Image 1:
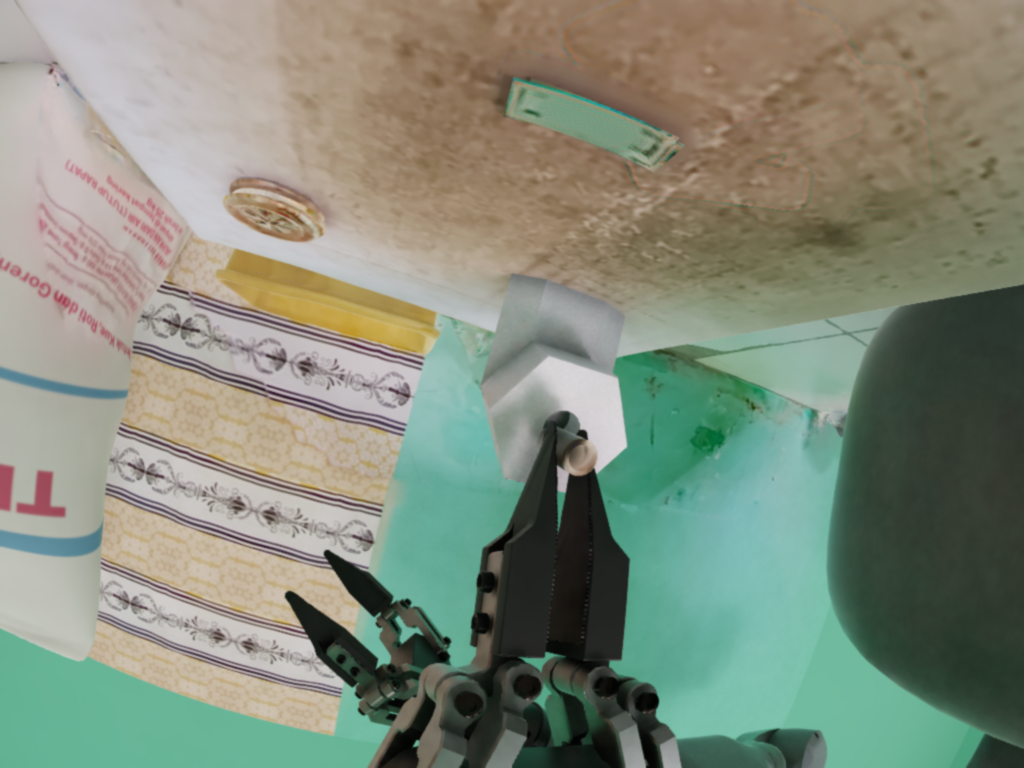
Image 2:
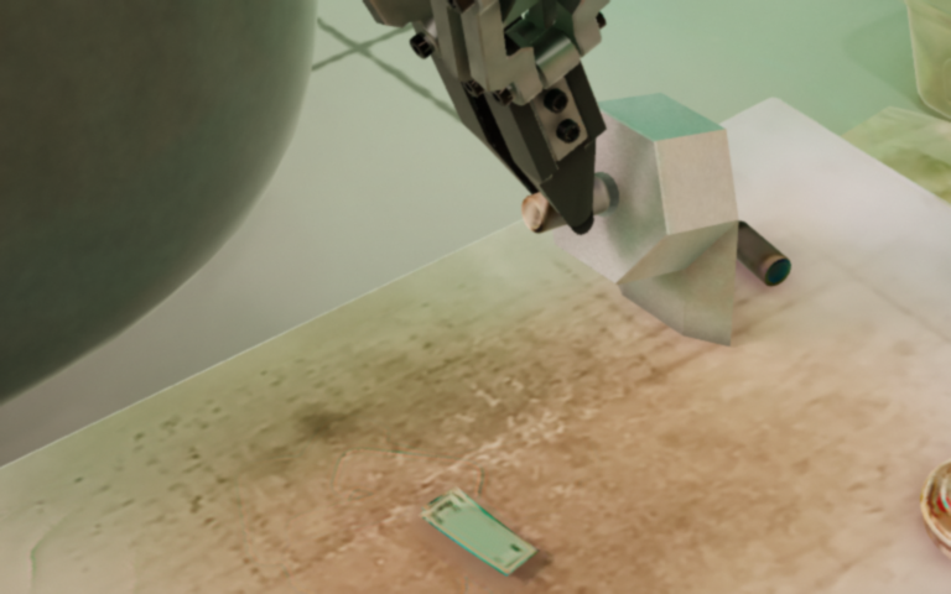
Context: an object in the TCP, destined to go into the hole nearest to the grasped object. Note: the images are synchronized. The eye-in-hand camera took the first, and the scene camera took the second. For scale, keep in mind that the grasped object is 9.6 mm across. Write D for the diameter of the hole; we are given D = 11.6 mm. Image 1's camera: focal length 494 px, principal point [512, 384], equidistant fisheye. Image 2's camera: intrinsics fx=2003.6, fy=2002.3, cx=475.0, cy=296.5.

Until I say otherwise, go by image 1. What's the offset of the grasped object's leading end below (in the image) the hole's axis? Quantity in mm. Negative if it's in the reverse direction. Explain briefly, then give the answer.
Leading end at [551, 442], hole at [561, 428]
Gap along the axis ≈ 6.4 mm
Pushed straight in, it lands at [546, 434]
Its miss has a component of 4.9 px toward the bottom of the picture
Scale that way ≈ 3.15 px/mm
Offset = 4.9 / 3.15 = 1.6 mm
Answer: +1.6
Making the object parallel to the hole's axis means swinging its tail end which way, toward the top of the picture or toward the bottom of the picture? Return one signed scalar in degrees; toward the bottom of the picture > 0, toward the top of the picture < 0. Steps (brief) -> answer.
Leading end at [551, 442]
20 mm back along its center line: [580, 457]
If it were straight, that would be at [569, 469]
The difference has a component of 10.4 px toward the top of the picture
At about 3.68 px/mm, that's 10.4 / 3.68 = 2.8 mm
Its tail end leans asin(2.8 / 20) = 8° that way, so its leading end points toward the bottom of the picture
Answer: +8
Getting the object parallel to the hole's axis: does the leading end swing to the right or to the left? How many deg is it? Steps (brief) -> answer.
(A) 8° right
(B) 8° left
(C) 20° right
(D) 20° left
Leading end at [551, 442]
20 mm back along its center line: [580, 457]
If it were straight, that would be at [569, 469]
The difference has a component of 11.2 px to the right
At about 3.86 px/mm, that's 11.2 / 3.86 = 2.9 mm
Its tail end leans asin(2.9 / 20) = 8° that way, so its leading end points to the left
Answer: A
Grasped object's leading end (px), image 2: [598, 193]
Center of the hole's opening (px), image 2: [602, 194]
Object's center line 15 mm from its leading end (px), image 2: [550, 209]
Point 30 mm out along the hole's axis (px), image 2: [517, 210]
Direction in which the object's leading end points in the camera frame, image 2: [0.81, -0.28, 0.52]
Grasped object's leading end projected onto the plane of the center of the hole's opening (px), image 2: [616, 190]
